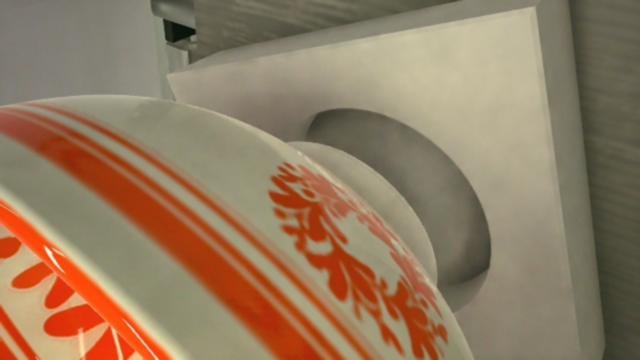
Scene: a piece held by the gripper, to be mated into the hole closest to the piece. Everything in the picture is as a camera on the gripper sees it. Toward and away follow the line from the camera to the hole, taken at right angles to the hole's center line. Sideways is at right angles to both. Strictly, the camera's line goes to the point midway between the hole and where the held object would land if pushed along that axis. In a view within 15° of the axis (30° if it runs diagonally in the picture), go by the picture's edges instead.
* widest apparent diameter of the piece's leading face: 222 px
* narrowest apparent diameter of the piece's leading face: 130 px
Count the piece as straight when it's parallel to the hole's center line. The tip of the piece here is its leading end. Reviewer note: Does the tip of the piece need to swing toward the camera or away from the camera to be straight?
The tip needs to swing 6° away from the camera.
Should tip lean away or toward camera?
away
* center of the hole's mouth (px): (369, 222)
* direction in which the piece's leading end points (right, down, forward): [0.58, -0.53, 0.62]
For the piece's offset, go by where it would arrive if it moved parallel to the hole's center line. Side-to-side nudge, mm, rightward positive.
3 mm
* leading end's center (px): (339, 234)
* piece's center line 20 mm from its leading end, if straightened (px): (287, 288)
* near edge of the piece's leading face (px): (391, 178)
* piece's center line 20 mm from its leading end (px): (284, 293)
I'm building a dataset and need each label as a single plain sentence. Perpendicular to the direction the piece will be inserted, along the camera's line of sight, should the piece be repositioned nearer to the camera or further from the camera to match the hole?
It should be repositioned nearer to the camera.
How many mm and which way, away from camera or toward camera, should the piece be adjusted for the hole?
6 mm toward the camera.
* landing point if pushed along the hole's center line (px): (347, 226)
